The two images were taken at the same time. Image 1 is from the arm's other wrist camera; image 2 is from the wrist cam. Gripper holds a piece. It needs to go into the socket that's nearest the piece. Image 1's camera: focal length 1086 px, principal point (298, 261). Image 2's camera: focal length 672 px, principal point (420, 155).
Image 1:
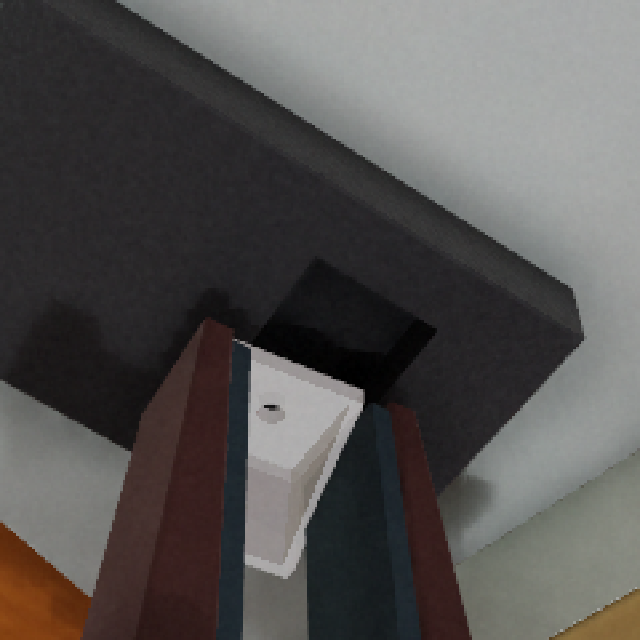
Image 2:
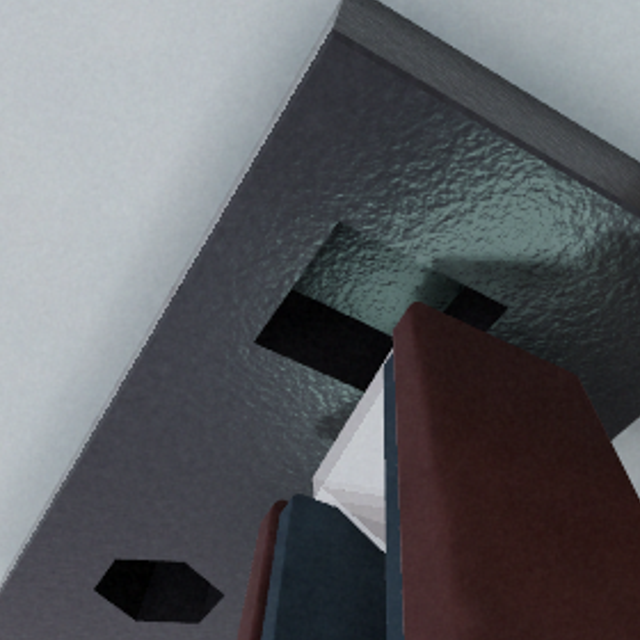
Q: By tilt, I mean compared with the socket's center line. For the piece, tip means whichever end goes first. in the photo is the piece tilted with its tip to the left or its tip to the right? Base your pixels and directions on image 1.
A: left
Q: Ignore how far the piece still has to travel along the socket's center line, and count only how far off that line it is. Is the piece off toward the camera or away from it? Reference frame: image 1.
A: away
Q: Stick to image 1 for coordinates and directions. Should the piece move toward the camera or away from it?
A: toward
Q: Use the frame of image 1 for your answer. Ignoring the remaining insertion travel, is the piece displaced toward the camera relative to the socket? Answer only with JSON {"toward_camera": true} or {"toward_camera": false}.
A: {"toward_camera": false}
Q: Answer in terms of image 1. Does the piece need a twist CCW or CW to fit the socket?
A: It needs a 4° twist CW.
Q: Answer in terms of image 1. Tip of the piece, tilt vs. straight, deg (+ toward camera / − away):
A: 13°
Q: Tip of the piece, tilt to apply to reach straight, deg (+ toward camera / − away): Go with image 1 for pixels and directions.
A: -13°
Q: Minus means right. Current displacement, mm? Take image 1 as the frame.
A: 9 mm
